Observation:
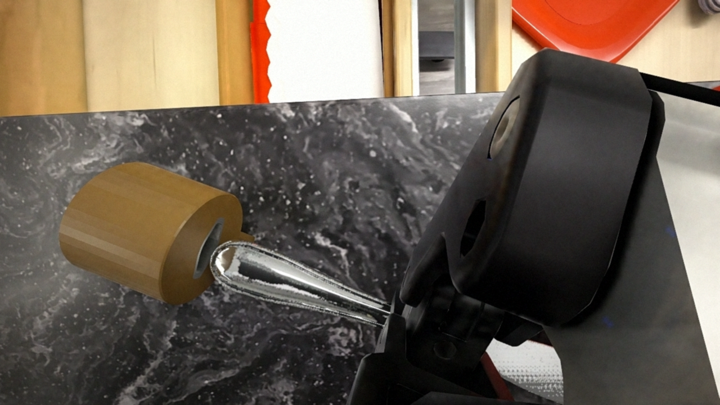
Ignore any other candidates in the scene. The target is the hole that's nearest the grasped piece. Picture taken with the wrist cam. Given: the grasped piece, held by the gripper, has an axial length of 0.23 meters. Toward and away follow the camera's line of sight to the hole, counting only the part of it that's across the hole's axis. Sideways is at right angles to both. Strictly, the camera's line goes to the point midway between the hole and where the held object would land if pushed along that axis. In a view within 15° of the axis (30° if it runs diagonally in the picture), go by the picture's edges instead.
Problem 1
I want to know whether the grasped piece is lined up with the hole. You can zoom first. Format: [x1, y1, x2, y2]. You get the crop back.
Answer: [120, 130, 370, 380]
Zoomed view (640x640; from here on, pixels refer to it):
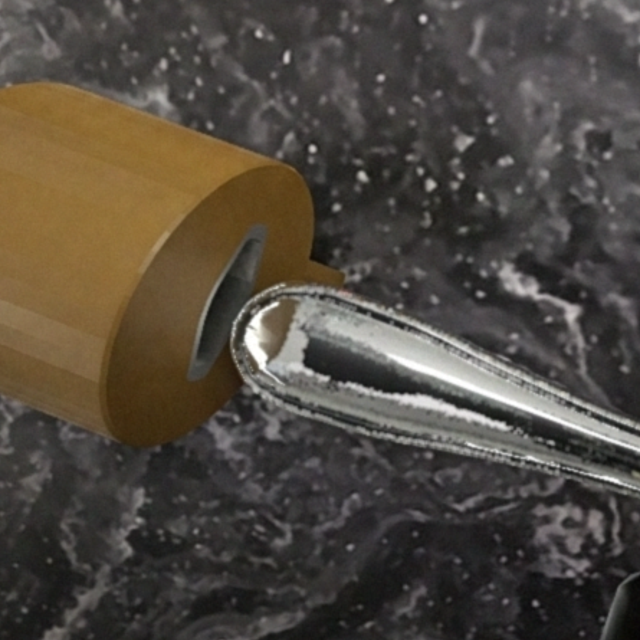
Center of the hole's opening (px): (228, 301)
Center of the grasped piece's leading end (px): (236, 321)
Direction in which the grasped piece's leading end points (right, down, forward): [-0.95, -0.32, 0.00]
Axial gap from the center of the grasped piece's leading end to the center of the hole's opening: 1.8 mm
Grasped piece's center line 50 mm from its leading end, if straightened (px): (528, 433)
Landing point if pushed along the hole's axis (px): (226, 317)
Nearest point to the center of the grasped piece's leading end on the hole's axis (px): (239, 305)
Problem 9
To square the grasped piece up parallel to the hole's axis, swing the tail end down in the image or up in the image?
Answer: Down
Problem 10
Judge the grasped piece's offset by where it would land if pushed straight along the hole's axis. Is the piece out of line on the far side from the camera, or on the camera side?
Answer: On the far side from the camera, 1.9 mm.
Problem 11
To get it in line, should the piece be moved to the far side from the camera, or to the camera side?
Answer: To the camera side, 1.9 mm.
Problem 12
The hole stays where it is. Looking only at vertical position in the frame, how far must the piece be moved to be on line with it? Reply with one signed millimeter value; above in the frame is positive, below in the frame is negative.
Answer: +2.4 mm
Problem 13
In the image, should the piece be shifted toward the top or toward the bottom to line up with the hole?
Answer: Toward the top
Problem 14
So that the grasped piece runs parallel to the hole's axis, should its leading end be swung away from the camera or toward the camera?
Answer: Away
